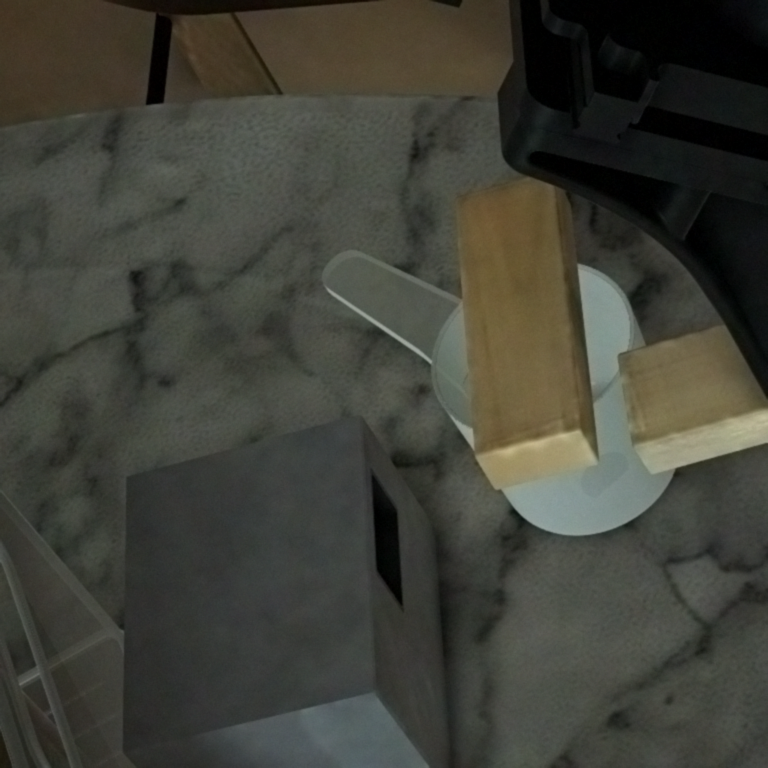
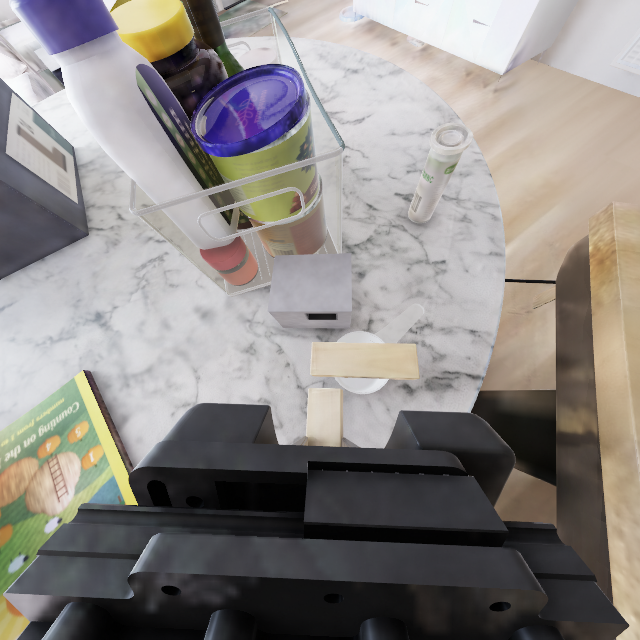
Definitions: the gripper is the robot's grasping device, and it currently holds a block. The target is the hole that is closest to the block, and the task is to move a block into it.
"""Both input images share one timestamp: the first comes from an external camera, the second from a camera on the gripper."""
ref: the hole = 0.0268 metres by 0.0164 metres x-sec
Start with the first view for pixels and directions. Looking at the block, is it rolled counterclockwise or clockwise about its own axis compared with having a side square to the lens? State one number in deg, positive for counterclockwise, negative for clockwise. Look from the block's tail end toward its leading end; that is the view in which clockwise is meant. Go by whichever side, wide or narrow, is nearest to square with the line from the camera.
-31
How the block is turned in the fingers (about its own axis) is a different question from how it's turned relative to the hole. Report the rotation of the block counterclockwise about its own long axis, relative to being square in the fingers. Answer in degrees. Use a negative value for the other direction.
12
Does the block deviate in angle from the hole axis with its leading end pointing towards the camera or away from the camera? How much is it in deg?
1 degree away
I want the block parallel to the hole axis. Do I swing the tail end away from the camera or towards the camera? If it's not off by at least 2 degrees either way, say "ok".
ok
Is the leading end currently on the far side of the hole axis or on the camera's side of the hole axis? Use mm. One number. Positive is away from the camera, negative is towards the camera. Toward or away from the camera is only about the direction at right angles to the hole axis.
-6.4
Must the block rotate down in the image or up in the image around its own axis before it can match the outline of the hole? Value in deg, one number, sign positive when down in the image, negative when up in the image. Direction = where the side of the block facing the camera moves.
-6
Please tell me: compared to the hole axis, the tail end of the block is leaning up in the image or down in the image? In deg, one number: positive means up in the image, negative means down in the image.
1
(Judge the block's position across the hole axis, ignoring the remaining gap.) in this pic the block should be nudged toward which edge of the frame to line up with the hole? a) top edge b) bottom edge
b
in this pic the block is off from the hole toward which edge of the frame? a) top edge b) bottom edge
a
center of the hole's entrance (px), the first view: [387, 539]
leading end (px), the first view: [633, 414]
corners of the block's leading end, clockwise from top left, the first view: [615, 352], [634, 382], [650, 476], [631, 447]
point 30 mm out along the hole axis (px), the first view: [511, 508]
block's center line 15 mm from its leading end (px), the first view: [698, 396]
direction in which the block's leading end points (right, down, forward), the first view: [-0.92, 0.27, 0.26]
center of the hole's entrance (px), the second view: [321, 316]
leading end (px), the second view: [326, 388]
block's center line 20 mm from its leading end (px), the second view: [325, 417]
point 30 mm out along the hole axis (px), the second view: [320, 348]
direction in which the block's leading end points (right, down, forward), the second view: [0.03, -0.93, 0.35]
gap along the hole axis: 63.2 mm
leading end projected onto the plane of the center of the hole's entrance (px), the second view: [328, 311]
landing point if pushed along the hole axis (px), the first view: [365, 484]
